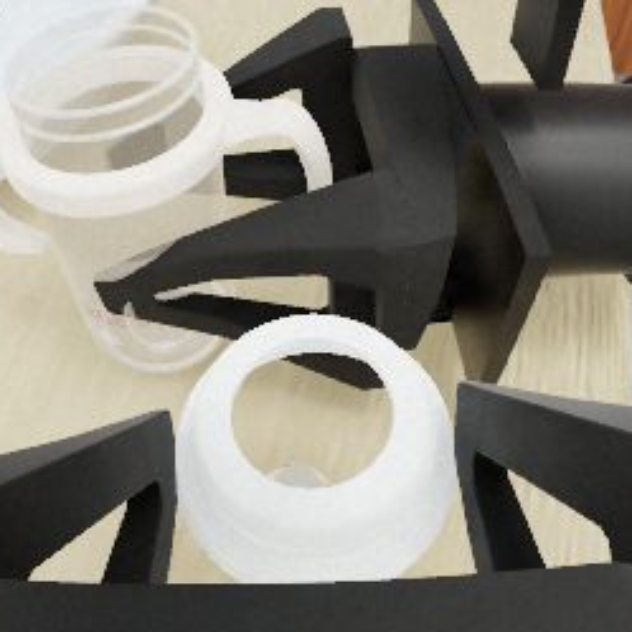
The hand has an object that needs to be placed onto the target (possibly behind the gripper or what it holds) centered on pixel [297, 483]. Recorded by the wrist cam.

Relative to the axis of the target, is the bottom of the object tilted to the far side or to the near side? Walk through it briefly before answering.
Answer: If it were straight, the object would be seen about 22° from end-on
It's seen about 20° from end-on
Its rear end leans 22 - 20 = 2° to the near side, so its bottom points to the far side
So: far side

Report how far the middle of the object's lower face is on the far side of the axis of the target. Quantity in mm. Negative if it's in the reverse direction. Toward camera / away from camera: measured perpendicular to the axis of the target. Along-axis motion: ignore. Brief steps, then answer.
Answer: Bottom at [315, 462], target at [297, 483]
Gap along the axis ≈ 16.5 mm
Pushed straight on, it lands at [311, 491]
Its miss has a component of 6.0 px to the near side
Scale that way ≈ 4.55 px/mm
Offset = 6.0 / 4.55 = 1.3 mm
So: -1.3

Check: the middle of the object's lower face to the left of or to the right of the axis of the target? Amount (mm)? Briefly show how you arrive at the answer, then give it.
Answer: Bottom at [315, 462], target at [297, 483]
Gap along the axis ≈ 16.5 mm
Pushed straight on, it lands at [311, 491]
Its miss has a component of 15.0 px right
Scale that way ≈ 4.83 px/mm
Offset = 15.0 / 4.83 = 3.1 mm
So: 3.1 mm right

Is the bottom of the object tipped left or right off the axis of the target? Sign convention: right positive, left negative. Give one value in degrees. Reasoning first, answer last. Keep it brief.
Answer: Bottom at [315, 462]
20 mm back along its center line: [312, 419]
If it were straight, that would be at [321, 415]
The difference has a component of 8.8 px left
At about 6.39 px/mm, that's 8.8 / 6.39 = 1.4 mm
Its rear end leans asin(1.4 / 20) = 4° that way, so its bottom points right
So: 4

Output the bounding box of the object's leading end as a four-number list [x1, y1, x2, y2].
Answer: [177, 340, 454, 602]

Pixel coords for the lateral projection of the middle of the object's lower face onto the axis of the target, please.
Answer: [299, 454]
